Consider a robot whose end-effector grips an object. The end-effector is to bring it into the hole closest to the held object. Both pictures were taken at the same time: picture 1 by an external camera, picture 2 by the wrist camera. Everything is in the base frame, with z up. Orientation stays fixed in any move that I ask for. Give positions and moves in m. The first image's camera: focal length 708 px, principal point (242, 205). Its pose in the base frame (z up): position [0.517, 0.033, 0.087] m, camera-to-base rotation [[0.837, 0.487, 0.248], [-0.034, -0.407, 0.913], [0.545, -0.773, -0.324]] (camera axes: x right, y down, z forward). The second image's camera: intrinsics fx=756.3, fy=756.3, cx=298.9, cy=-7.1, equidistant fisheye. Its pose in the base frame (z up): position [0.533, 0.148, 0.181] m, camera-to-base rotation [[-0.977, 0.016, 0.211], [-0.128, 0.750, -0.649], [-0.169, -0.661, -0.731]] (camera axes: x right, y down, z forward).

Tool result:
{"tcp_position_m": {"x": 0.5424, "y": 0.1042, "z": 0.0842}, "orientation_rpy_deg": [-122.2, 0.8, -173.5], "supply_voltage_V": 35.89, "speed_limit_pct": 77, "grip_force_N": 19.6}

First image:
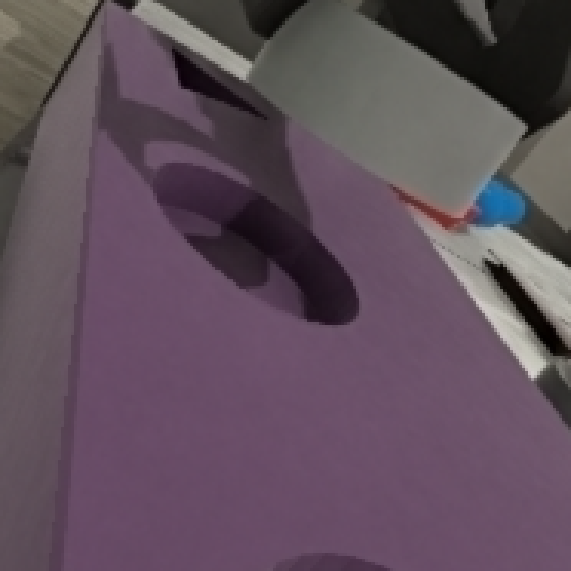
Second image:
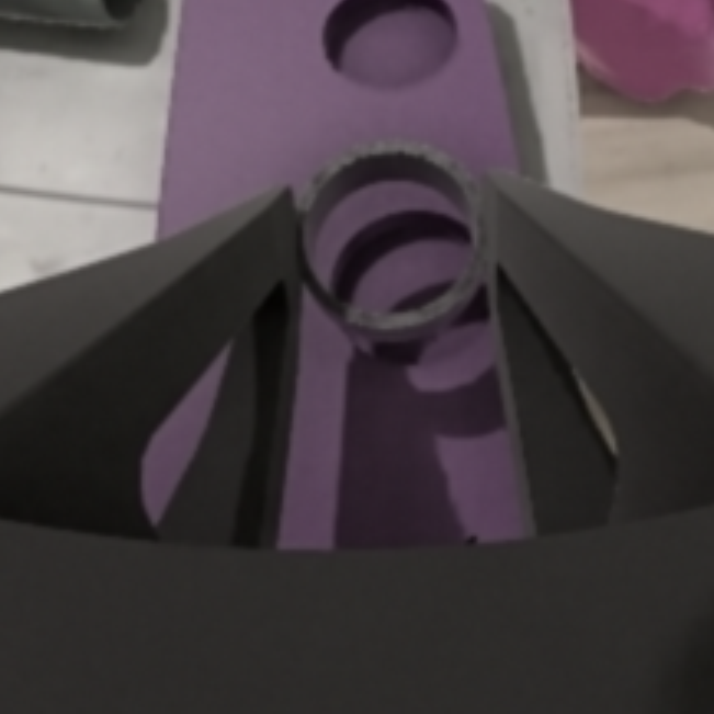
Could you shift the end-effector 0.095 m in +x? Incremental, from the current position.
{"x": 0.0950, "y": 0.0000, "z": 0.0000}

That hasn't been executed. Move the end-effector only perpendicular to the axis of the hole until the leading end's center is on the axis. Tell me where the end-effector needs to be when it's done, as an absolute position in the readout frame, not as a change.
{"x": 0.5400, "y": 0.1041, "z": 0.0842}
